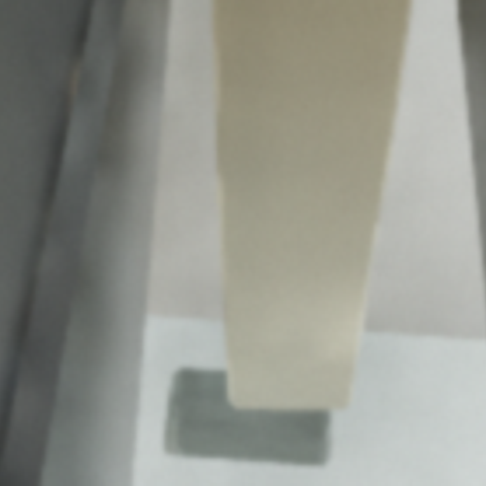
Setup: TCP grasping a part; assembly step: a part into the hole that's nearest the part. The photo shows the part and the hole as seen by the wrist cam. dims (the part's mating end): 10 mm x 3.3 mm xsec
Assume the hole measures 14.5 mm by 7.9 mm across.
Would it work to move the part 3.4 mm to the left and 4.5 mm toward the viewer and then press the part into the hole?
No. That move goes the wrong way. Twist the part 4° clockwise, as seen from its tail end. Shift the part 3.4 mm to the left and 4.5 mm away from the viewer. Then push it straight in.
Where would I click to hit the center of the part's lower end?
[290, 389]
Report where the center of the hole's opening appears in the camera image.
[249, 415]
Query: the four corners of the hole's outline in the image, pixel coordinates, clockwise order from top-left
[171, 365], [334, 377], [329, 467], [162, 454]
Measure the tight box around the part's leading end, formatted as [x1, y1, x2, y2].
[229, 369, 351, 409]
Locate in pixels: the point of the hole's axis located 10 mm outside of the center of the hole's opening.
[249, 376]
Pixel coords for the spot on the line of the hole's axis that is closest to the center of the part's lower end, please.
[249, 332]
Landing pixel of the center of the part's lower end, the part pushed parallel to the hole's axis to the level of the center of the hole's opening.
[286, 469]
